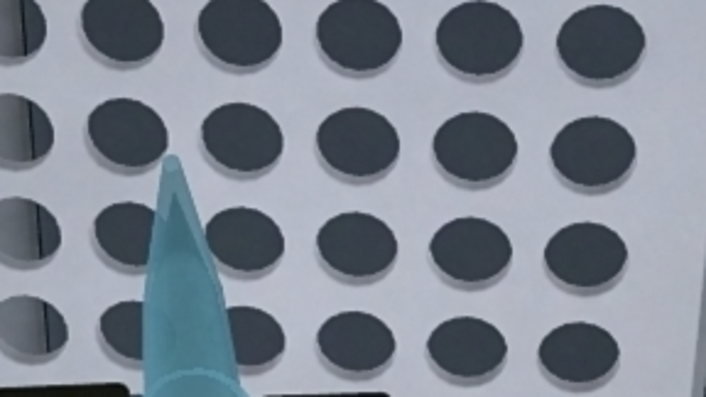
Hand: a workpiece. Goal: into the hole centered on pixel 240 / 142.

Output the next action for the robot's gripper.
Swing the workpiece's rear end 8° left and 10° away from the camera, pivoting on its leading end. Shift the workpiece 5.4 mm right and 2.2 mm toward the camera. Then push it straight in.
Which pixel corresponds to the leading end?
[171, 162]
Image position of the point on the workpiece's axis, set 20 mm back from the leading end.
[178, 243]
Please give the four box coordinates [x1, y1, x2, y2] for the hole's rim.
[198, 103, 283, 180]
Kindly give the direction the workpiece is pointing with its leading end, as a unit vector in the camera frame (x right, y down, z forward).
[-0.08, -0.42, 0.90]
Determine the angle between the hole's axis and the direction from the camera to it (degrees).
27
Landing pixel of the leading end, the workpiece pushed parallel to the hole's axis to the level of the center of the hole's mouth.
[177, 144]
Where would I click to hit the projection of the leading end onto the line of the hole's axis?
[235, 160]
